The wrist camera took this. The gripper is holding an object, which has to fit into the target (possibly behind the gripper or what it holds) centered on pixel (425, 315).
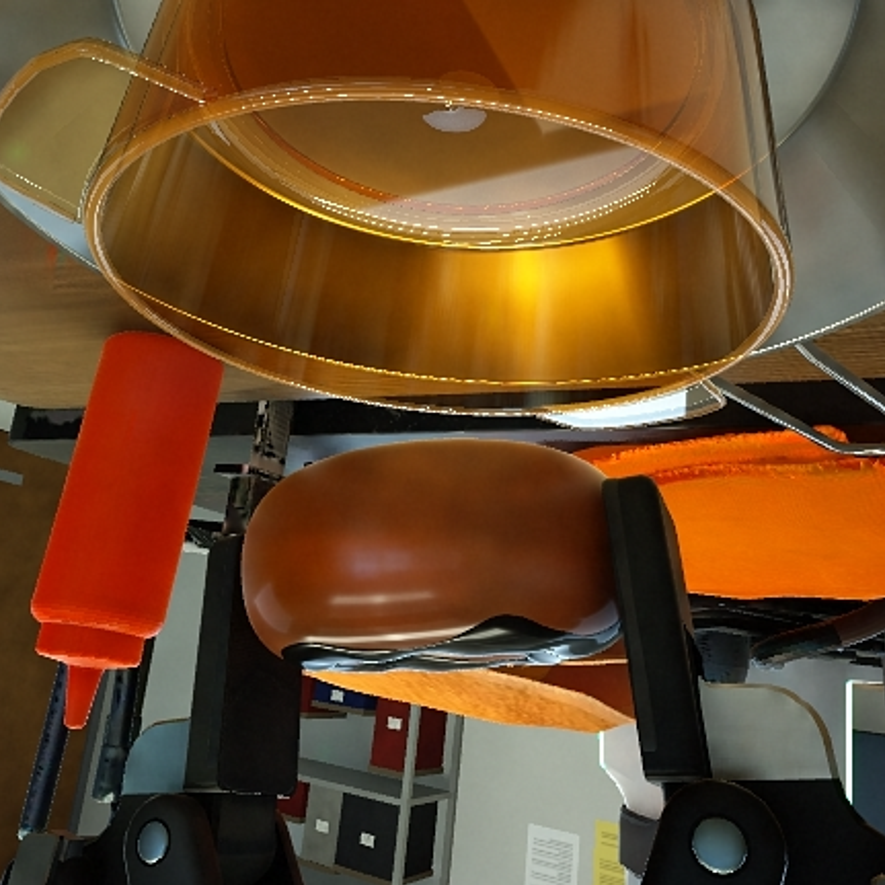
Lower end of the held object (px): (442, 479)
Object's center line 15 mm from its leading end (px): (445, 573)
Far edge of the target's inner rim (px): (420, 409)
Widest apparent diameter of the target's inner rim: 673 px
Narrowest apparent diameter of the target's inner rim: 302 px
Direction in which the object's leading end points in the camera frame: [-0.01, -0.94, 0.33]
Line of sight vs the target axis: 66 deg
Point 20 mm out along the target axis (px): (408, 464)
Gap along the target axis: 15.5 mm
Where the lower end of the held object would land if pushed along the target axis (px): (451, 387)
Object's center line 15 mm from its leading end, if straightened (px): (432, 574)
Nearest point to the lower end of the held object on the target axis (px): (412, 429)

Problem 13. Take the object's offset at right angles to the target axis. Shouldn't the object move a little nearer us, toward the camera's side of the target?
Yes

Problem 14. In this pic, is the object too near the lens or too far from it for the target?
Too far

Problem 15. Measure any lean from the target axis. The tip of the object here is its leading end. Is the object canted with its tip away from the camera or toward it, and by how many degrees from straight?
Tip away from the camera, 5°

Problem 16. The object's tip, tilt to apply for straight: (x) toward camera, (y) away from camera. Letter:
x

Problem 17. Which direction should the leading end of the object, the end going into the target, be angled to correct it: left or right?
right

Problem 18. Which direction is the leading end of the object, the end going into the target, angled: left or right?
left
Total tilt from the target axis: 9 deg
